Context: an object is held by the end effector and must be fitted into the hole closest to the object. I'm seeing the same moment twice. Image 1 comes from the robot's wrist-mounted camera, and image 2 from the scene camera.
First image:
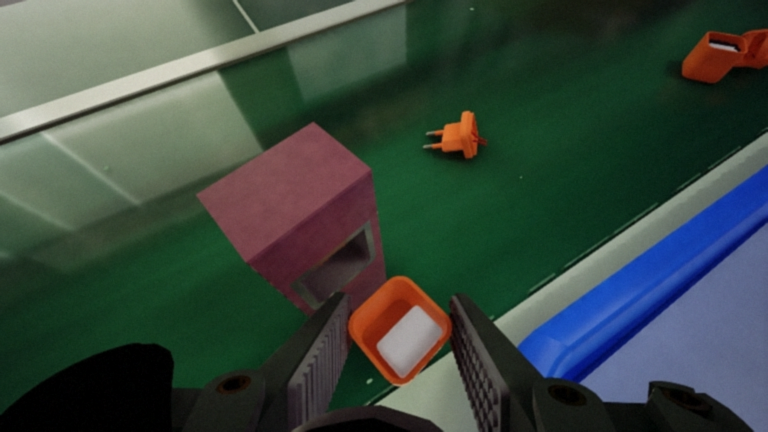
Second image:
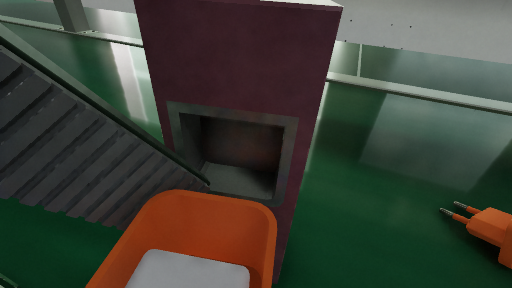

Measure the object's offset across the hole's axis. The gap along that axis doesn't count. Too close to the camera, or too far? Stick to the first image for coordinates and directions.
Too far.
